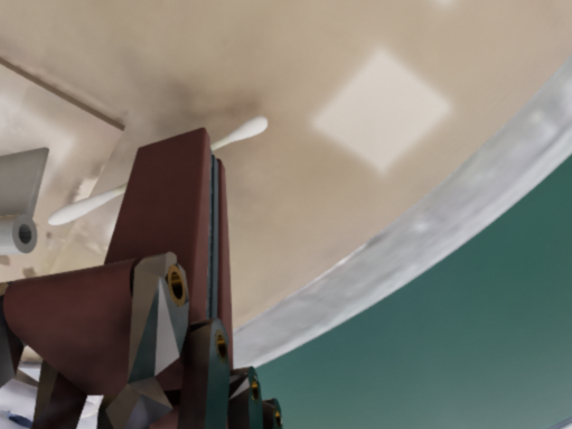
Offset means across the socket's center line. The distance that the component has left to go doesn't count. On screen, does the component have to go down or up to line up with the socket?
Down
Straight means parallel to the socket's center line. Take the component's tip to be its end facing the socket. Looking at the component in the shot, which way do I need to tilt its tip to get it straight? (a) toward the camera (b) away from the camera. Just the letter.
b
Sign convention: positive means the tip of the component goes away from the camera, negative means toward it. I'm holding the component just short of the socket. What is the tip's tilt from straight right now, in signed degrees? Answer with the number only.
-15
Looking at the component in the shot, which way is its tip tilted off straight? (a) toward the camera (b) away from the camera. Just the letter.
a
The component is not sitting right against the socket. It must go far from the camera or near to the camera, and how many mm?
Near to the camera, by 1.4 mm.
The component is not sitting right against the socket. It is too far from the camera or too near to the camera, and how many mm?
Too far from the camera, by 1.4 mm.
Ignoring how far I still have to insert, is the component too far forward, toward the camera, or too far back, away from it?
It's too far back.
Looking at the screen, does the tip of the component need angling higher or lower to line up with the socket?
Higher
